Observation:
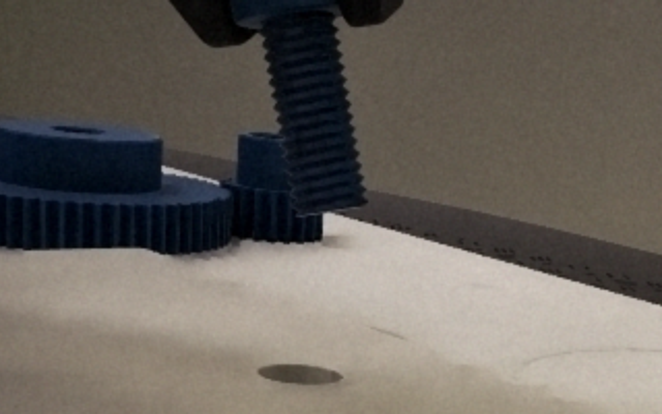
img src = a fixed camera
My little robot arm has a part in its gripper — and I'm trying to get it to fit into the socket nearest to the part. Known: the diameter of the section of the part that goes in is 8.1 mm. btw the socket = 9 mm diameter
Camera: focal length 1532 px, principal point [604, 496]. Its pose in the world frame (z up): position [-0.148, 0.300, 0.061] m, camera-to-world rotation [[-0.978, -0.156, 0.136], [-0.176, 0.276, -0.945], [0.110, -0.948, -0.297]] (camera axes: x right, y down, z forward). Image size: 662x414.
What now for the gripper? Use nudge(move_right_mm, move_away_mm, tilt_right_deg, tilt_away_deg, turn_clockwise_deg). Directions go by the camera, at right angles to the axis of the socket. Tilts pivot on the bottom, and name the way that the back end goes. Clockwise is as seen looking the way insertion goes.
nudge(-2.4, -0.1, 14, -9, 0)

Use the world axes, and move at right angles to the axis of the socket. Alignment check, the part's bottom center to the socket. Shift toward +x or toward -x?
+x

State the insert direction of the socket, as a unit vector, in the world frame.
[0.00, 0.00, -1.00]

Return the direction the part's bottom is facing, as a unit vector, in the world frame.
[-0.27, 0.07, -0.96]

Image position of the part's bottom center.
[331, 211]

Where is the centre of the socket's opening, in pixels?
[300, 373]

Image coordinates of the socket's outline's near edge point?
[299, 383]

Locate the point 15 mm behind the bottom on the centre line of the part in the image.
[305, 67]

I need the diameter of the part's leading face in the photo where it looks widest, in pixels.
77

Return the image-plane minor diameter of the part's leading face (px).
2

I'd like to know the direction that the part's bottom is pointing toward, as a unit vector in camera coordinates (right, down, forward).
[0.15, 0.97, 0.18]

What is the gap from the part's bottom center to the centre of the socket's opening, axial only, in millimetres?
17.9

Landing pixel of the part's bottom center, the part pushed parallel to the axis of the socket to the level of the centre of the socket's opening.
[322, 374]
